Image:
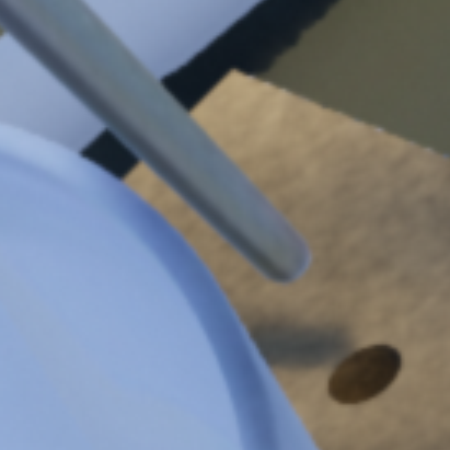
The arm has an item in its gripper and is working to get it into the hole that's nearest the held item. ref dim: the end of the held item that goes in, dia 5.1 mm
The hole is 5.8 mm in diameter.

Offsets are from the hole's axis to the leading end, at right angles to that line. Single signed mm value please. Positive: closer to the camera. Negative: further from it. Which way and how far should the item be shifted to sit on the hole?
2.2
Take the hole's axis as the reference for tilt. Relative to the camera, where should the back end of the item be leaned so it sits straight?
Away from the camera
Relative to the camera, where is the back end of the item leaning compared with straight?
Toward the camera
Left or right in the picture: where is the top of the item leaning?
Left
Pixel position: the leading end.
(297,270)
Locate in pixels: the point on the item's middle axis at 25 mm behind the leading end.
(93,64)
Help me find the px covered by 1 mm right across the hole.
14.0
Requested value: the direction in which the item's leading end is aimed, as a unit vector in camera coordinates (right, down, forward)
[0.59, 0.59, 0.54]
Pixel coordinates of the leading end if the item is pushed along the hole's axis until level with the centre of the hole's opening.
(354,359)
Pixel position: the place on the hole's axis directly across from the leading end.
(307,285)
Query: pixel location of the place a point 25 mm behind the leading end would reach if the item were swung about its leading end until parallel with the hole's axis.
(138,23)
